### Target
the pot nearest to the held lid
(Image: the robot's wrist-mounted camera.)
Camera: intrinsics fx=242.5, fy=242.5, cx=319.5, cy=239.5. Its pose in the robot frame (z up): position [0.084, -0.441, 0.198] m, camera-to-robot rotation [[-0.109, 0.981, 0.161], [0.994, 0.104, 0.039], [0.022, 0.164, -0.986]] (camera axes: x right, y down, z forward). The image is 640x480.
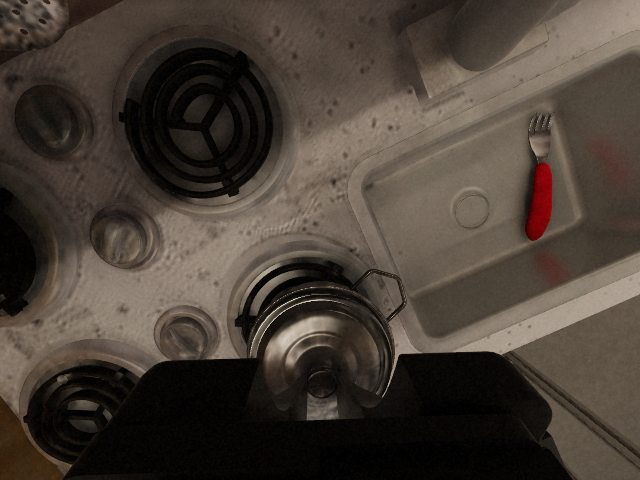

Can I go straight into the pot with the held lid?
Not yet. Tilt the held lid's rear end 5° further from the camera, pivoting on its leading end. Then slide it straight in.
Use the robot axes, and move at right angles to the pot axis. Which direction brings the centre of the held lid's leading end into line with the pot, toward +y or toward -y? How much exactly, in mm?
0.5 mm +y
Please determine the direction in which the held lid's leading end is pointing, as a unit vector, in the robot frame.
[0.09, 0.02, -1.00]
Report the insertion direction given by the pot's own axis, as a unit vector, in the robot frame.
[0.00, 0.00, -1.00]
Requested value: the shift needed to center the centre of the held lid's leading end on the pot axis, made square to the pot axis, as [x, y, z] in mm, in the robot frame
[0.7, 0.5, 0.0]
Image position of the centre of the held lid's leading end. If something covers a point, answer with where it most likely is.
(320, 362)
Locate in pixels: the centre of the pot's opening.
(321, 356)
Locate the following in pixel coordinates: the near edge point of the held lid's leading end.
(318, 292)
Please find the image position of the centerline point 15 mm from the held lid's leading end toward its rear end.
(321, 377)
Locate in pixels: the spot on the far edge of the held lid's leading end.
(323, 429)
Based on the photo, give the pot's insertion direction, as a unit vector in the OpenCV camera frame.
[-0.02, -0.16, 0.99]
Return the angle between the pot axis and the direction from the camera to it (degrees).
35
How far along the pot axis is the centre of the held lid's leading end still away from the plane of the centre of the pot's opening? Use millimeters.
7.4 mm
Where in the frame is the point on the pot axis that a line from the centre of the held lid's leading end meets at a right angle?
(321, 363)
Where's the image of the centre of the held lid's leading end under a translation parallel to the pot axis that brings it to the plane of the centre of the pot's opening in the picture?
(320, 355)
